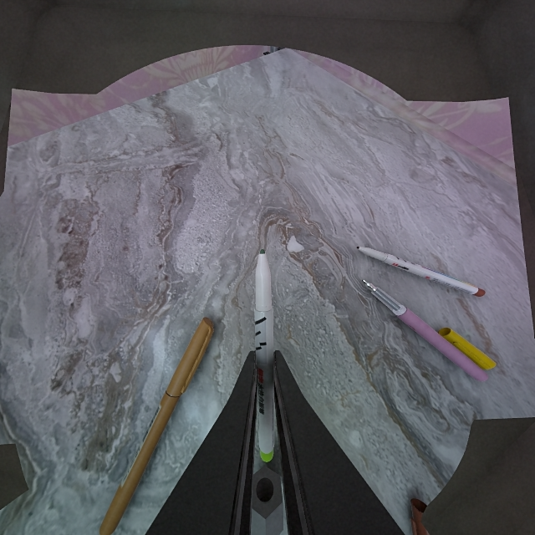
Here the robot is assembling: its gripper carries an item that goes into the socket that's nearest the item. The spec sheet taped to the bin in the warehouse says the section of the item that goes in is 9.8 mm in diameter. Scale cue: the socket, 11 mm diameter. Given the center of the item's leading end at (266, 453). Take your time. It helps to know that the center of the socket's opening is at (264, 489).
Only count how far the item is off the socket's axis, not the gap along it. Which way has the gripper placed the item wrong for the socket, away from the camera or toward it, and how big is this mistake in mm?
Away from the camera, 3 mm.
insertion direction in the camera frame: [0.01, 1.00, -0.04]
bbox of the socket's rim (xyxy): [256, 477, 273, 502]
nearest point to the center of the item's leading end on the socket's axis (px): (264, 458)
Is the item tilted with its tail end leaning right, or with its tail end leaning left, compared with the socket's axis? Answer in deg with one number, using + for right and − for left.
-0.5
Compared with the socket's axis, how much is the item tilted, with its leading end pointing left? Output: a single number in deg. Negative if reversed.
-0.5
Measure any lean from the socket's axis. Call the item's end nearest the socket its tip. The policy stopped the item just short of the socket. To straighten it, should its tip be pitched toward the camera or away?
Its tip should be pitched toward the camera.
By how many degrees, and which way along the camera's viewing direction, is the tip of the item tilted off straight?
12.3° away from the camera
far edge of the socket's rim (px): (264, 477)
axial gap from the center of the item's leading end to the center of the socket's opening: 18 mm
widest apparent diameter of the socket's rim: 24 px
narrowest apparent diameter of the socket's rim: 18 px
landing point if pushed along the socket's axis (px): (267, 483)
